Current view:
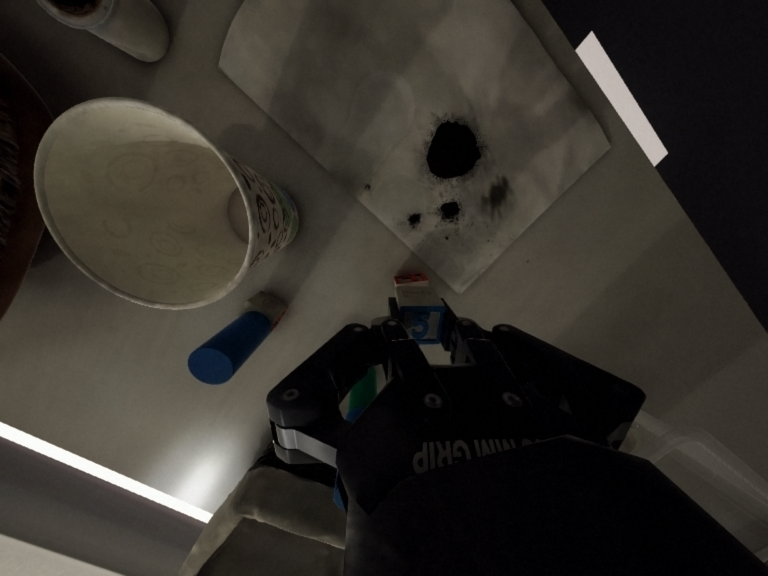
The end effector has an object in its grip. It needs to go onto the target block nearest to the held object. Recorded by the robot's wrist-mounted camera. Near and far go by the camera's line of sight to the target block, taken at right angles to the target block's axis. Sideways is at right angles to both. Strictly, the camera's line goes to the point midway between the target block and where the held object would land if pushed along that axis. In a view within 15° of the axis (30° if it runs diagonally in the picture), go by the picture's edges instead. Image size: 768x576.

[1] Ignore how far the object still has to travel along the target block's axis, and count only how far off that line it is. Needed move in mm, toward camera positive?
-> -7.8 mm

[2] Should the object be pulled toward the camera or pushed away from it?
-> pushed

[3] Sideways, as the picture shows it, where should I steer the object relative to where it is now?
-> Further right

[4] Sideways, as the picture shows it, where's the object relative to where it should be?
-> Too far left

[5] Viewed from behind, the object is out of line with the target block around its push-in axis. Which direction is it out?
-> Clockwise

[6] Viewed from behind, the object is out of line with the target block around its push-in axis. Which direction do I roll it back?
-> Counterclockwise

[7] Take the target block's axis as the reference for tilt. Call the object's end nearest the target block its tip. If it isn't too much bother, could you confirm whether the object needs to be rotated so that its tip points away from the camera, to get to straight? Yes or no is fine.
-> Yes
